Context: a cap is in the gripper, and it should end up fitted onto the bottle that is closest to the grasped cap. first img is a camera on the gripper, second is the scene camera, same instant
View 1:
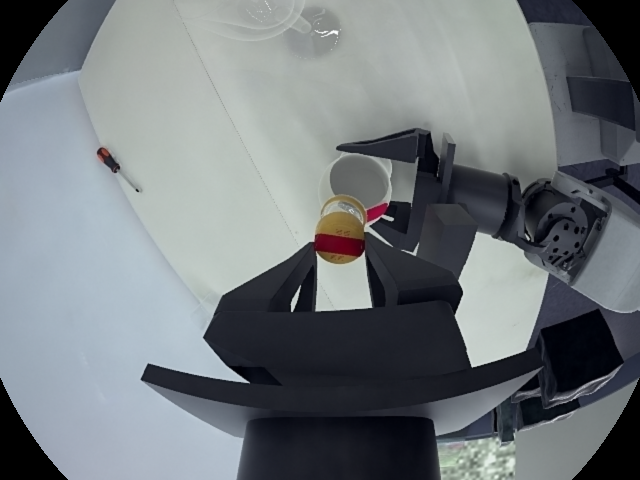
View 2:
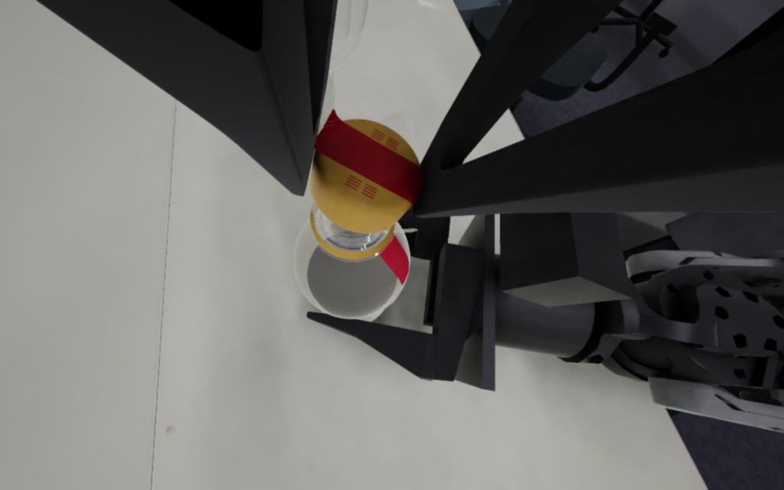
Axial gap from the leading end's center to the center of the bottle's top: 6 mm
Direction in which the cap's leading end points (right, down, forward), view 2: [-0.36, 0.32, 0.88]
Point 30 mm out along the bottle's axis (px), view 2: (355, 120)
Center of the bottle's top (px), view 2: (353, 197)

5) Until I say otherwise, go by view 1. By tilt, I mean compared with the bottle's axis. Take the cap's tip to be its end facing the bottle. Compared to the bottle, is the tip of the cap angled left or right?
Left.

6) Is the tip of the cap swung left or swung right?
It's swung left.
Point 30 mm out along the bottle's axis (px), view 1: (325, 257)
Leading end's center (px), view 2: (361, 187)

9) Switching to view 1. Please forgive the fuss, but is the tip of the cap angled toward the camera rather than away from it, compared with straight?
No
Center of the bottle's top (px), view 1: (338, 228)
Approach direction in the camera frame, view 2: [-0.15, 0.38, 0.91]
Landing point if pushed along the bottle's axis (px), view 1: (341, 228)
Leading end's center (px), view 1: (339, 233)
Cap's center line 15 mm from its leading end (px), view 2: (376, 156)
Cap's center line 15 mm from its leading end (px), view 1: (339, 247)
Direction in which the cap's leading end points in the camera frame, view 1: [0.06, -0.56, 0.82]
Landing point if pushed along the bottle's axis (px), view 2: (360, 197)

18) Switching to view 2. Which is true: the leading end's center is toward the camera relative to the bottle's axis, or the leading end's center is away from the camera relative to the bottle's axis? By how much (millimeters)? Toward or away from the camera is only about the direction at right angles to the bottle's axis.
0 mm
